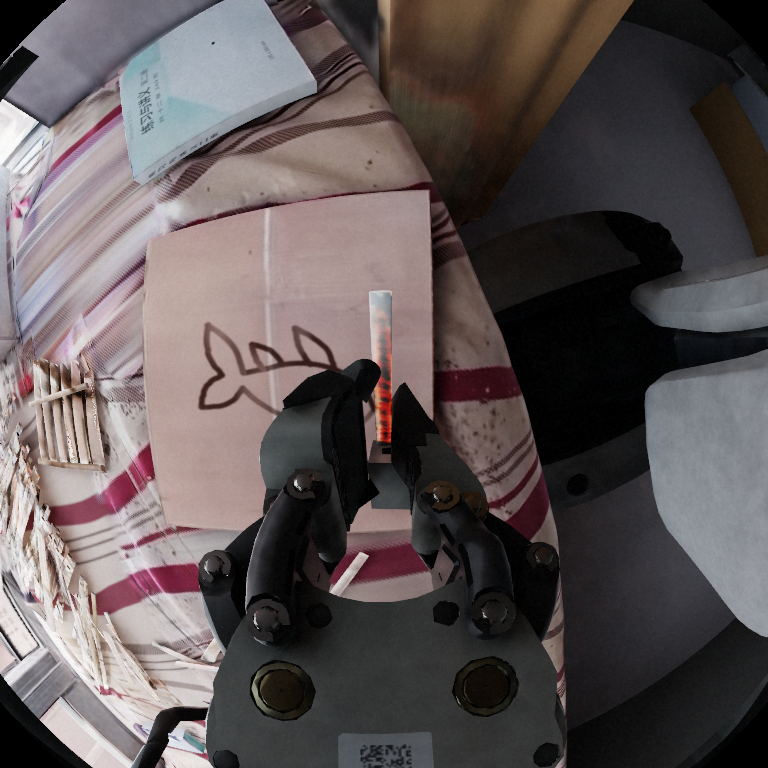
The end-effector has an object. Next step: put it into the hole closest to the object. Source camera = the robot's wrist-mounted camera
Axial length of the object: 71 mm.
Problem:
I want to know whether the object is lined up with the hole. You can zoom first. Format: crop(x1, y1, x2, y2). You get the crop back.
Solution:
crop(310, 380, 420, 490)
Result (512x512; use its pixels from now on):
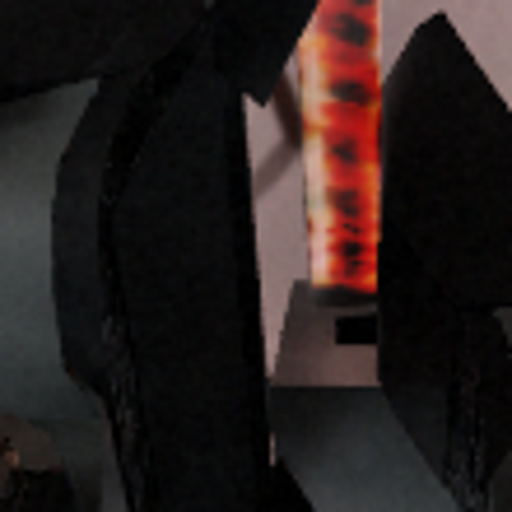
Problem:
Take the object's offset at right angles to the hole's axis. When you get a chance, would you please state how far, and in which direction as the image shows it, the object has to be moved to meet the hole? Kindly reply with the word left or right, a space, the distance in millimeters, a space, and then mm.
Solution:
right 3.5 mm
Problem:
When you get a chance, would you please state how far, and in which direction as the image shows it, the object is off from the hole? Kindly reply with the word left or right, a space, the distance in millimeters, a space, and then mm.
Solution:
left 3.5 mm
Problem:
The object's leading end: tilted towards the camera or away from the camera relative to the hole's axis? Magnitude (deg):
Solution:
Away, 20 degrees
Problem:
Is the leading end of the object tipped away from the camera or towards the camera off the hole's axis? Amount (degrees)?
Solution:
Away, 20 degrees
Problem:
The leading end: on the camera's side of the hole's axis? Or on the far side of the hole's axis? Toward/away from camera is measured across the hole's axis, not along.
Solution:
Far side
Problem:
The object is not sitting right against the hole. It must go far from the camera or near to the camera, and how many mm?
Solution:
Near to the camera, by 2.4 mm.
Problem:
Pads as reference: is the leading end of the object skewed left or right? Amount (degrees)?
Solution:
0 degrees
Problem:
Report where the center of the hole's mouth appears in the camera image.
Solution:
(385, 329)
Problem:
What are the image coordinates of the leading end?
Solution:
(345, 302)
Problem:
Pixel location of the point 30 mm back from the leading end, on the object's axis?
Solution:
(338, 69)
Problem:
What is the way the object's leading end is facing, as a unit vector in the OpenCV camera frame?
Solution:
[0.02, 0.74, 0.68]
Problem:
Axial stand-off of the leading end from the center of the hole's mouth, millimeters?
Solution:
1.5 mm
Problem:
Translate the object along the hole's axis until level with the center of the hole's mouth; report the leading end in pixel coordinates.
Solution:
(346, 316)
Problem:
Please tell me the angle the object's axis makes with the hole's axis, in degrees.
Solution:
20 degrees
